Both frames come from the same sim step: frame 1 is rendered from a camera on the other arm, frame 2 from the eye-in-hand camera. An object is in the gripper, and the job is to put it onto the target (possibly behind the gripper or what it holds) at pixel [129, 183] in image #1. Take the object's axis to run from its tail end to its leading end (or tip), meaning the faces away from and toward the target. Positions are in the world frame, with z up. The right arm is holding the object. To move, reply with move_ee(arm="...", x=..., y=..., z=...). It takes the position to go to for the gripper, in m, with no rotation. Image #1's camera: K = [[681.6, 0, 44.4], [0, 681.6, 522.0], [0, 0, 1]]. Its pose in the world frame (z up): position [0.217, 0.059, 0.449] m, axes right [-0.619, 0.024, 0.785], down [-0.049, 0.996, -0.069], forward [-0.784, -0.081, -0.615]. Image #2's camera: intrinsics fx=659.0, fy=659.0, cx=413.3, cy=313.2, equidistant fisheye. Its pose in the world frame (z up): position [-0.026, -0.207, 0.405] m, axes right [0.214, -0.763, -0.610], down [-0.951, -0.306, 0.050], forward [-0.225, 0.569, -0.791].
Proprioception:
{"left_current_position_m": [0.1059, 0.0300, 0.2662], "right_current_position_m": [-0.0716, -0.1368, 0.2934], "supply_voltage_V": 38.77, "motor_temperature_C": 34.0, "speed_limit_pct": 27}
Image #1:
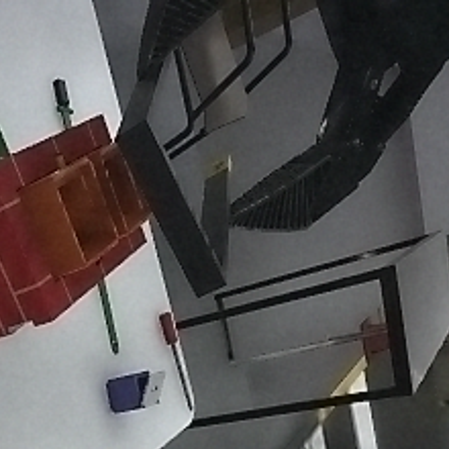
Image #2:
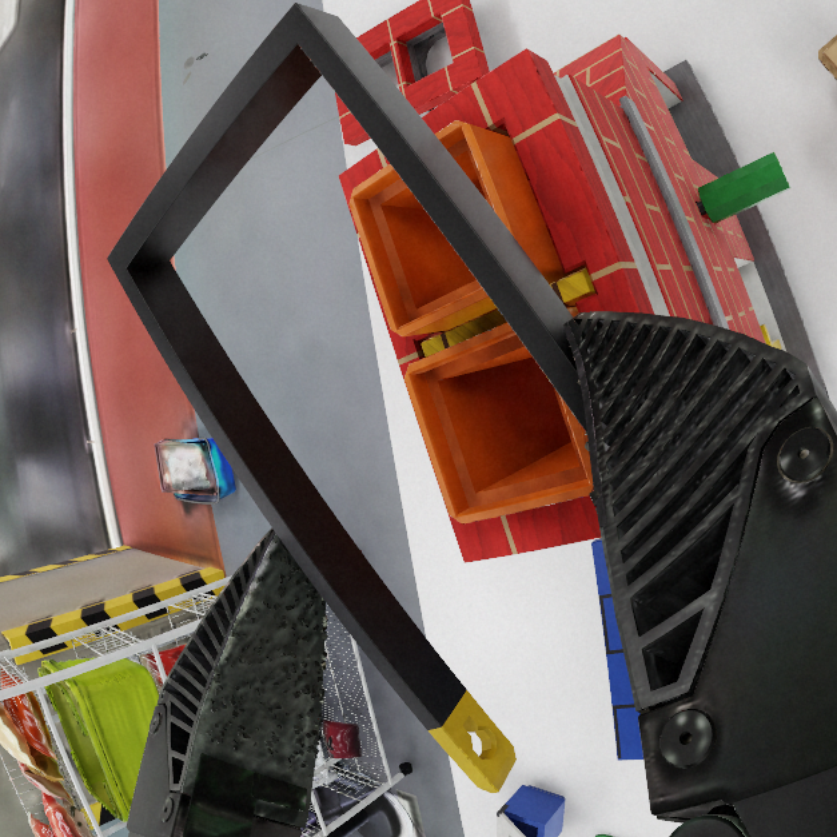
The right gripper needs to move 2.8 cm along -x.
move_ee(arm="right", x=-0.0996, y=-0.1368, z=0.2934)
